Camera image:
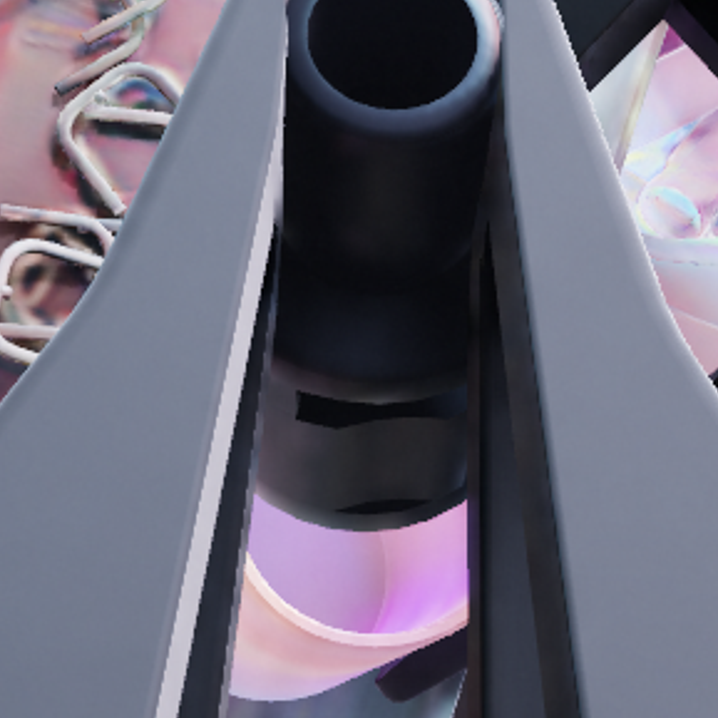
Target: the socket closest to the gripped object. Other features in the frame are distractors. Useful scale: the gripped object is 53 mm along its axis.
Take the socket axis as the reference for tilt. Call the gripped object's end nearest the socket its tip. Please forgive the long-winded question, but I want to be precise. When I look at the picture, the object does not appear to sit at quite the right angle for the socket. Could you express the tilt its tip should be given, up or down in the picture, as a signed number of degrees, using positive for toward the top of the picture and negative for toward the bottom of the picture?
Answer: +10°
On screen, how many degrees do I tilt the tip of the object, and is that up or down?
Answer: 10°, up
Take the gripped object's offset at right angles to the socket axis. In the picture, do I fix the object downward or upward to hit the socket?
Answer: Fix it downward in the picture.
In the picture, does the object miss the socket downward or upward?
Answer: It misses upward in the picture.
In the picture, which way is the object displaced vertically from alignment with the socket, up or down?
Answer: Up
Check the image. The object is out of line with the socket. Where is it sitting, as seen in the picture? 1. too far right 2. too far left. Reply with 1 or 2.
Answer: 2
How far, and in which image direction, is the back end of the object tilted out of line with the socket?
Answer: 10° to the left
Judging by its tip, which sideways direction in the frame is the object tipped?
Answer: Right
